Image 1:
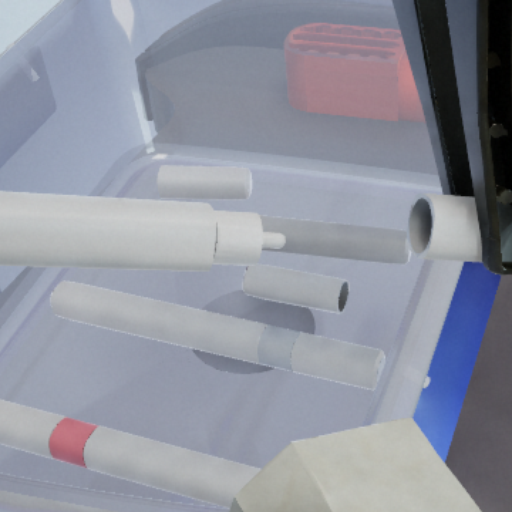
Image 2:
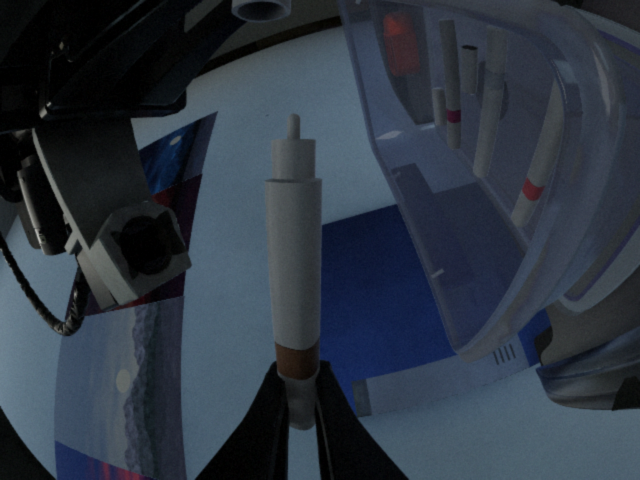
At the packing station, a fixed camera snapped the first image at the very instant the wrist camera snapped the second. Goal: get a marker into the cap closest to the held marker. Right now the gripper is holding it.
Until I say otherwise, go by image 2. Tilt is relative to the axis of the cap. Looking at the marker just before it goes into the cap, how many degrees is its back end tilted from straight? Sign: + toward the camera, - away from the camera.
+1.7°
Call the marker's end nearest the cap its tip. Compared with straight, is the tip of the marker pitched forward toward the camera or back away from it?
The tip is pitched back away from the camera.
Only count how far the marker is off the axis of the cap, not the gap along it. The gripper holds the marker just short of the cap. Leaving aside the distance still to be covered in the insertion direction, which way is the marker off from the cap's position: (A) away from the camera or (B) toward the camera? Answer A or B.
A
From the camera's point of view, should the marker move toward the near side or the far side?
Toward the near side.
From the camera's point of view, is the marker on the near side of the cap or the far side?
The far side.
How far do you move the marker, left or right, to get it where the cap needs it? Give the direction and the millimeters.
8 mm left
